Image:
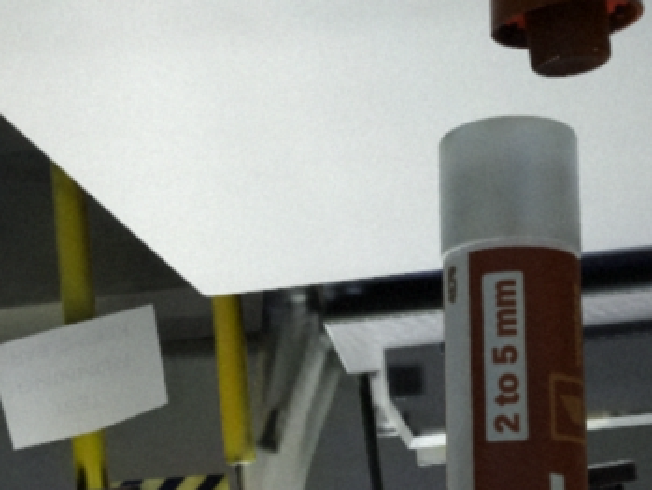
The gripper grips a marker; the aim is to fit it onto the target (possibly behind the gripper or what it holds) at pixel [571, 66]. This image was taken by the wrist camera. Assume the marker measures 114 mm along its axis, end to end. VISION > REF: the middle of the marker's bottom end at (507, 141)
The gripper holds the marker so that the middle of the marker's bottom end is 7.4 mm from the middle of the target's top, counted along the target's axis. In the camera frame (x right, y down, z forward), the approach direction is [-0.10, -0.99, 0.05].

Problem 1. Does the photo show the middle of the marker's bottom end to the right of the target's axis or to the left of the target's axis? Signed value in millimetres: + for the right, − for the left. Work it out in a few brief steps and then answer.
Leading end at (507, 141), target at (571, 66)
Gap along the axis ≈ 7.4 mm
Pushed straight on, it lands at (501, 85)
Its miss has a component of 72.0 px to the left
Scale that way ≈ 8.0 px/mm
Offset = 72.0 / 8.0 = 9.0 mm
Answer: -9.0
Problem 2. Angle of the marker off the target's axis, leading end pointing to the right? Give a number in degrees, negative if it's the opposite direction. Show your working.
Leading end at (507, 141)
30 mm back along its center line: (513, 367)
If it were straight, that would be at (532, 370)
The difference has a component of 17.4 px to the left
At about 7.99 px/mm, that's 17.4 / 7.99 = 2.2 mm
Its rear end leans asin(2.2 / 30) = 4° that way, so its leading end points to the right
Answer: 4
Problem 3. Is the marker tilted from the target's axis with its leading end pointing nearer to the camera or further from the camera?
further
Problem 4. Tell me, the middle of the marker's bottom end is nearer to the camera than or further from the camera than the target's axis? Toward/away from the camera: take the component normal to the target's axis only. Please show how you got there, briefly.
Leading end at (507, 141), target at (571, 66)
Gap along the axis ≈ 7.4 mm
Pushed straight on, it lands at (501, 85)
Its miss has a component of 7.9 px further from the camera
Scale that way ≈ 2.15 px/mm
Offset = 7.9 / 2.15 = 3.7 mm
Answer: further
